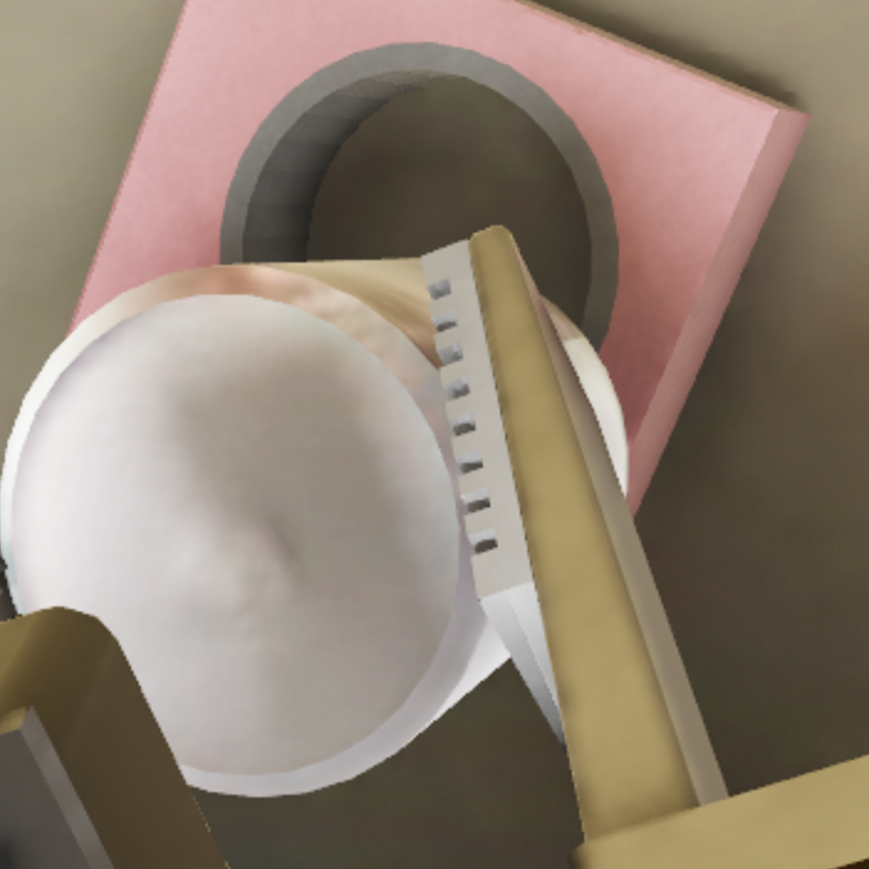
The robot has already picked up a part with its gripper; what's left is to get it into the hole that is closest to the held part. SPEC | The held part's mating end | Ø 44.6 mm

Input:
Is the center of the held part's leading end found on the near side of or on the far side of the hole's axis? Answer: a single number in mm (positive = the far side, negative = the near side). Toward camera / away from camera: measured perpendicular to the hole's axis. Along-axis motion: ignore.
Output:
-7.5
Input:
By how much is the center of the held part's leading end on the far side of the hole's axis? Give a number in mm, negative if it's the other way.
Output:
-7.5
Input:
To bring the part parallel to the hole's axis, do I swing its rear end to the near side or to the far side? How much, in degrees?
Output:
Far side, 5 degrees
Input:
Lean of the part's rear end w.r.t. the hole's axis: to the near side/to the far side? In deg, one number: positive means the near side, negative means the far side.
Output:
5
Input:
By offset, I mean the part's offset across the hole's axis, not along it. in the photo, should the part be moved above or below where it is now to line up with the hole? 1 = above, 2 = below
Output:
1
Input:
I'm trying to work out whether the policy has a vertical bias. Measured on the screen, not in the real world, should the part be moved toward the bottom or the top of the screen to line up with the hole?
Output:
Top
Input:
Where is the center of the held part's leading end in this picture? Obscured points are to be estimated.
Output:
[432, 457]
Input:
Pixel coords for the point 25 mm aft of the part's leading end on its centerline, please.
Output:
[360, 485]
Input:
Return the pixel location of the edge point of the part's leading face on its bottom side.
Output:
[471, 653]
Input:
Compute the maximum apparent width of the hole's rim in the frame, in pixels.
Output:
375 px
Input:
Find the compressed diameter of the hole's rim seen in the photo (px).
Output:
347 px
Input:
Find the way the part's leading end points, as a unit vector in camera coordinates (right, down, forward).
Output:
[0.34, -0.06, 0.94]
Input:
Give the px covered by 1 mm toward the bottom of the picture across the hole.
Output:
8.1
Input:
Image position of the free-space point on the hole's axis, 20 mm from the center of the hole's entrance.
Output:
[345, 264]
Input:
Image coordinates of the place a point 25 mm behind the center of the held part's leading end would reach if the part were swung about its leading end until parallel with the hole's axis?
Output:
[342, 487]
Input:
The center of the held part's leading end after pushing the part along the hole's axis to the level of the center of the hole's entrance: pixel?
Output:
[503, 434]
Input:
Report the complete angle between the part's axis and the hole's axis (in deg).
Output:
5 degrees
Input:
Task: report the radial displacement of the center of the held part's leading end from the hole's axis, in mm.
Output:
24.5 mm
